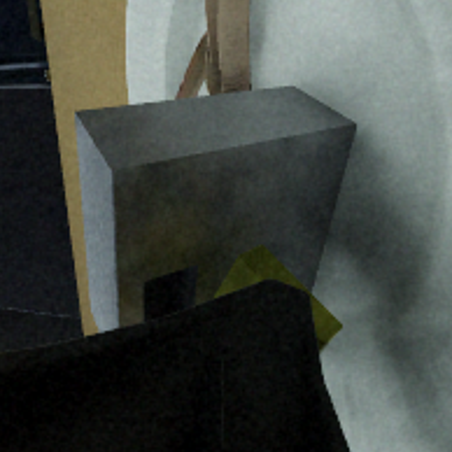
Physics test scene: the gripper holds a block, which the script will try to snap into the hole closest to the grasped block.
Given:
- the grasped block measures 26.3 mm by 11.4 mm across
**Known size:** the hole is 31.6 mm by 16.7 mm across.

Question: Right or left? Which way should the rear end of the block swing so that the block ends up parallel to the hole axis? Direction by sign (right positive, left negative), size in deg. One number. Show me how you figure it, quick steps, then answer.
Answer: Leading end at [232, 277]
10 mm back along its center line: [255, 302]
If it were straight, that would be at [250, 301]
The difference has a component of 3.9 px right
At about 3.51 px/mm, that's 3.9 / 3.51 = 1.1 mm
Its rear end leans asin(1.1 / 10) = 6° that way, so its leading end points left
Answer: -6
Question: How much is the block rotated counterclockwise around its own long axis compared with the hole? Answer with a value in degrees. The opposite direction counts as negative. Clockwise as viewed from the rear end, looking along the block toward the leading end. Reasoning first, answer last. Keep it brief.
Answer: Across its leading end, its midline runs from [215, 305] to [251, 247]
Matched to the hole, that would run from [222, 300] to [243, 251]
So it's rolled about 14° clockwise
Answer: -14
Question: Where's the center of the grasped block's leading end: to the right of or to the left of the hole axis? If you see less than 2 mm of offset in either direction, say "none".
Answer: right
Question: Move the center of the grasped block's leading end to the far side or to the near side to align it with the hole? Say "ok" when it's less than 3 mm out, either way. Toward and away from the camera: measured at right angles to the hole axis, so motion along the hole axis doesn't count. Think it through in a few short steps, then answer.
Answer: Leading end at [232, 277], hole at [169, 311]
Gap along the axis ≈ 4.9 mm
Pushed straight in, it lands at [224, 267]
Its miss has a component of 4.0 px to the near side
Scale that way ≈ 1.97 px/mm
Offset = 4.0 / 1.97 = 2.0 mm
Answer: ok
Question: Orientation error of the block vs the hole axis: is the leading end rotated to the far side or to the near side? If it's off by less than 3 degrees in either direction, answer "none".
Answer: near side
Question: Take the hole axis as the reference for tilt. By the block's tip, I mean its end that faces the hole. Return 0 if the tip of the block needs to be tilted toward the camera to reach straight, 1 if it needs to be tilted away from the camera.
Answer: 1
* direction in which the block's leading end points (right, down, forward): [-0.66, -0.61, 0.43]
